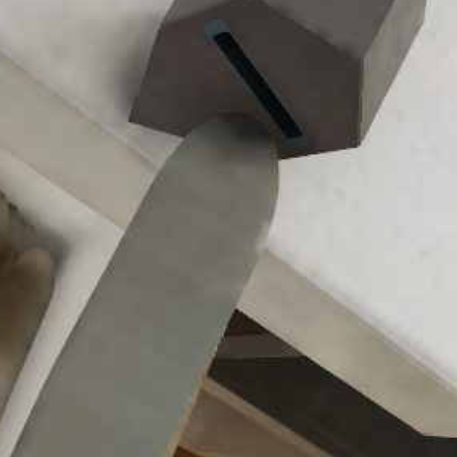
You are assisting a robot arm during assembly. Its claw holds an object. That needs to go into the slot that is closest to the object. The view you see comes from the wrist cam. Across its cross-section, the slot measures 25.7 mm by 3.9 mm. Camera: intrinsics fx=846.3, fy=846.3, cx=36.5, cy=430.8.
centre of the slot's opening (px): (259, 87)
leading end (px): (258, 121)
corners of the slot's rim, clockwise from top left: (210, 35), (227, 30), (305, 136), (288, 139)
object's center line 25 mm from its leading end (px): (199, 234)
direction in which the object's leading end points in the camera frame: [0.46, -0.85, 0.25]
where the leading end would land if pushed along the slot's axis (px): (273, 94)
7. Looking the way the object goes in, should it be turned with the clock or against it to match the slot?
With it
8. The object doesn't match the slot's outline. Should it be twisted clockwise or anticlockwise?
clockwise
